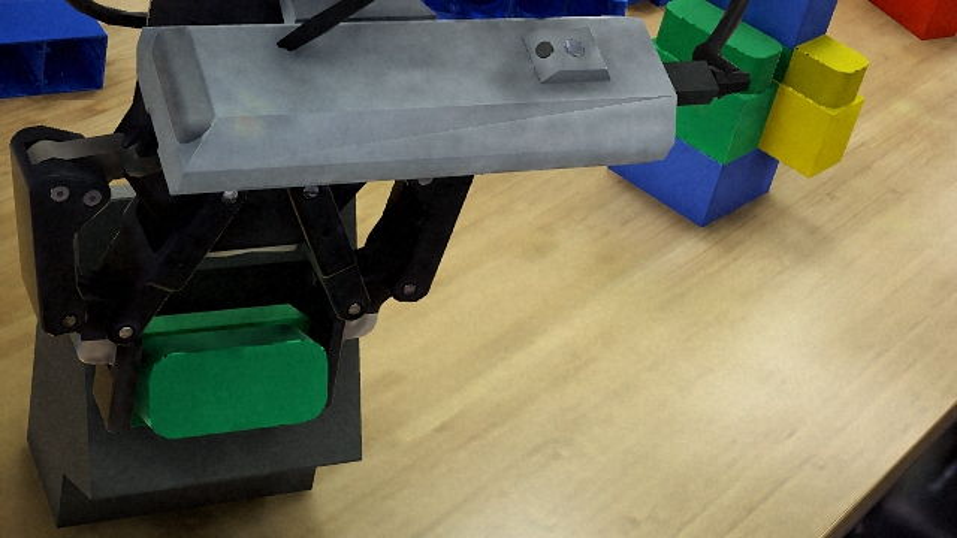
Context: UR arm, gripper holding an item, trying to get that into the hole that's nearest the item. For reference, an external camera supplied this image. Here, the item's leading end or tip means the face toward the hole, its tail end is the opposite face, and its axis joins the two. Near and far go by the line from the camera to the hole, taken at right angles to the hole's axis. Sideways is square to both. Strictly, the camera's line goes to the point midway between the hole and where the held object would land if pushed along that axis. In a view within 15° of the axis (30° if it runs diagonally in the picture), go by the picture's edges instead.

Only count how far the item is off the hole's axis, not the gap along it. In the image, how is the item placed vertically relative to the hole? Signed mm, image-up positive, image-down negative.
-13.7 mm
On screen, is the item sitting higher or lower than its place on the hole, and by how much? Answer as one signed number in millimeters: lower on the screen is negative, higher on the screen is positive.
-13.7 mm
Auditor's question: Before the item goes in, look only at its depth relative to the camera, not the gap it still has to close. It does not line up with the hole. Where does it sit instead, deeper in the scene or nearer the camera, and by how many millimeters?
Nearer the camera, 0.9 mm
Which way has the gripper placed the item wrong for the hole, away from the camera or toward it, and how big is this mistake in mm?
Toward the camera, 0.9 mm.
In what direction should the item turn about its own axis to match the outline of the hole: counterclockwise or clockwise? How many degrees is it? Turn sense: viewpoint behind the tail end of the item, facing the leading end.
counterclockwise, 0.2°
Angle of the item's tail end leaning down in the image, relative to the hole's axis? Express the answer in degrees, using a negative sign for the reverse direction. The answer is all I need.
4.3
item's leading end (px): (202, 356)
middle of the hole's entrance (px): (220, 320)
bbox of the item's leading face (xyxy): [109, 303, 290, 411]
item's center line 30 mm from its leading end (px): (230, 380)
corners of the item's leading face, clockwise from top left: (109, 320), (290, 303), (290, 390), (111, 411)
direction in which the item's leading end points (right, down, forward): [-0.44, -0.22, 0.87]
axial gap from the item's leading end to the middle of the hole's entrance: 4.1 mm
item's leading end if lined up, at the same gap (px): (224, 322)
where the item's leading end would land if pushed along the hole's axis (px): (198, 354)
